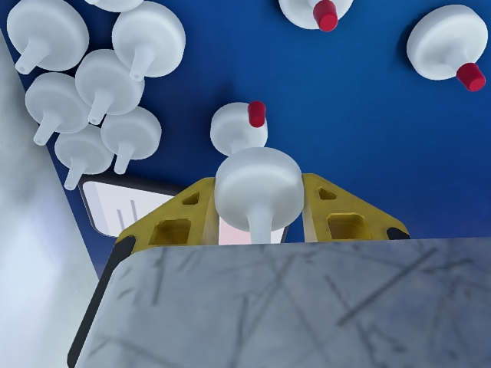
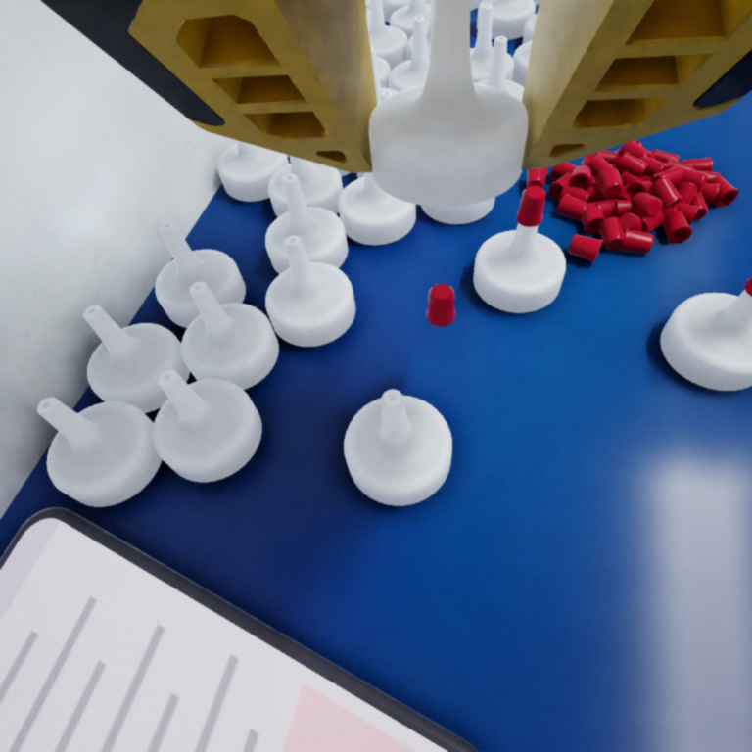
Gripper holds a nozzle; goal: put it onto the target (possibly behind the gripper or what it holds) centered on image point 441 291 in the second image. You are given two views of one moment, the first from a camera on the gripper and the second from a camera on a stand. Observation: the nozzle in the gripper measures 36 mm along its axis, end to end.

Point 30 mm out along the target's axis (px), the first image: (258, 170)
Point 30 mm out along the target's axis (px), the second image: (444, 201)
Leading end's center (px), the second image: (445, 166)
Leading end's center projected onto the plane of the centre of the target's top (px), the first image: (256, 119)
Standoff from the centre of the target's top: 37.9 mm
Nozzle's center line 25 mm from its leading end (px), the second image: (450, 31)
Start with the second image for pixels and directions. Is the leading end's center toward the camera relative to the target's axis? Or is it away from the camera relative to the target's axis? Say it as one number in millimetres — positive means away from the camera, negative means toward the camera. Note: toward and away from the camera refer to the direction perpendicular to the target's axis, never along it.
+1.5
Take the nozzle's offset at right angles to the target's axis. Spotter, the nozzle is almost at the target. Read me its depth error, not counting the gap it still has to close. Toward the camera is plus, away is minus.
-1.5 mm
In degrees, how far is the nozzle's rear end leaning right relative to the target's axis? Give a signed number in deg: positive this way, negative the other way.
0
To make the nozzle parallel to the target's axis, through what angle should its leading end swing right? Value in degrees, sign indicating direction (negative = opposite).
0
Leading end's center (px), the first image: (258, 182)
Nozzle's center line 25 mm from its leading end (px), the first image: (260, 232)
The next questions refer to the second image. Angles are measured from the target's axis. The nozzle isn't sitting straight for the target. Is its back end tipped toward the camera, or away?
Away
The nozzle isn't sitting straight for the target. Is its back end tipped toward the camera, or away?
Away
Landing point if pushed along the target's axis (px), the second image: (441, 287)
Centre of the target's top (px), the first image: (257, 122)
